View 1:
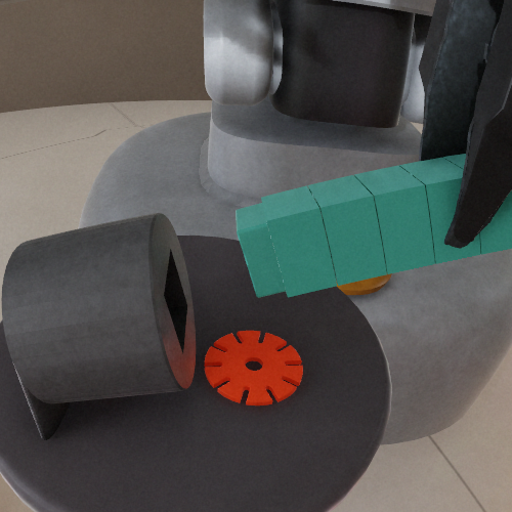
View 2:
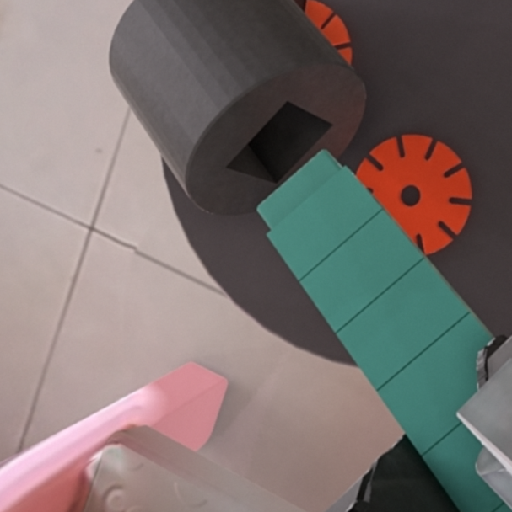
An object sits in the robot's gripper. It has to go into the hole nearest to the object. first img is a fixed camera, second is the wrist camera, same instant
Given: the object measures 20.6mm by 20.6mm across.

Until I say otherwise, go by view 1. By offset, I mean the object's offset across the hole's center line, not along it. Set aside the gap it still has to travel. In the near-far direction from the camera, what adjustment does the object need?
Move it farther from the camera.
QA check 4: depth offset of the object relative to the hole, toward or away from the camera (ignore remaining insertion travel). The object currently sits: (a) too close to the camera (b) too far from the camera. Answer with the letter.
a
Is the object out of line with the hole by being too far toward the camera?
Yes
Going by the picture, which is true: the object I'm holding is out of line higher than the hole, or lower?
higher
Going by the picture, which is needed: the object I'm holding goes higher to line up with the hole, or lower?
lower
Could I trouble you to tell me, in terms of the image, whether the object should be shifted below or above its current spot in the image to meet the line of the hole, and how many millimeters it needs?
Below, 10 mm
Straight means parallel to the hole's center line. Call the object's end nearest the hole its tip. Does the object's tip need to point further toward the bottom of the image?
No
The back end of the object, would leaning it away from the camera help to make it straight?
Yes
